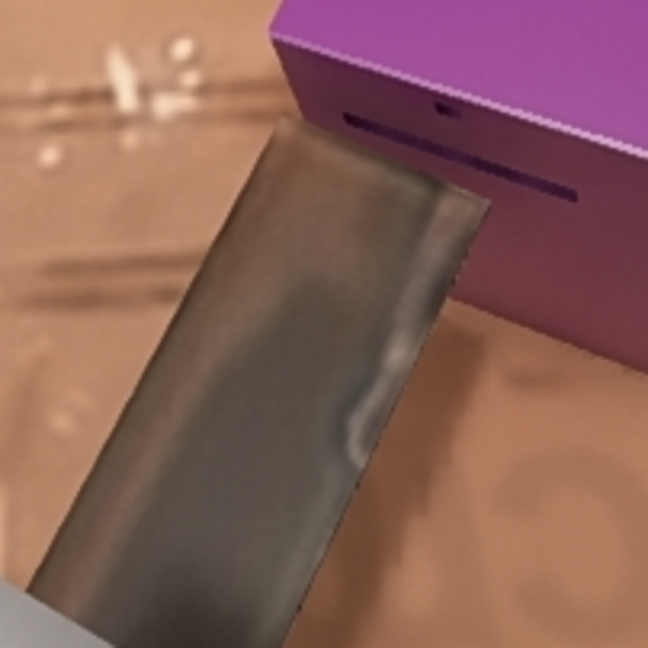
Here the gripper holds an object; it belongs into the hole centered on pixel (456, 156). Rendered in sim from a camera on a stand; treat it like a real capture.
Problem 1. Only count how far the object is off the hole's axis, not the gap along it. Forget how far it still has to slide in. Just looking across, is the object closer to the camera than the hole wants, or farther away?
closer

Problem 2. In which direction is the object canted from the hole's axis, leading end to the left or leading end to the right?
Right

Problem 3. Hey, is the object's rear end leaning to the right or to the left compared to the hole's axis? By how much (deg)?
Left, 3.3 degrees

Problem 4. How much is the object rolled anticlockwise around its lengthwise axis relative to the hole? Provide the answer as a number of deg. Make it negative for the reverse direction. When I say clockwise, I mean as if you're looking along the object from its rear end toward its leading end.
-3.6

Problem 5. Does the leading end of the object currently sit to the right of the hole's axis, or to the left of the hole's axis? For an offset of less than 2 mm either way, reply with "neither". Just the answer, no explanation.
Left

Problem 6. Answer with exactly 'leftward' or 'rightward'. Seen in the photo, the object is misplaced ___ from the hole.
leftward
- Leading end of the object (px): [384, 156]
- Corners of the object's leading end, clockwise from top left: [285, 111], [489, 199], [488, 204], [286, 117]
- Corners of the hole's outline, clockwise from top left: [341, 111], [577, 191], [577, 203], [346, 124]

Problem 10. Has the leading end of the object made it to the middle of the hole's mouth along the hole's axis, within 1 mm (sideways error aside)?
No
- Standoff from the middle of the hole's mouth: 3.9 mm
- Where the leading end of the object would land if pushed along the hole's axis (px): [398, 123]
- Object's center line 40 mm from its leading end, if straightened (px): [222, 534]
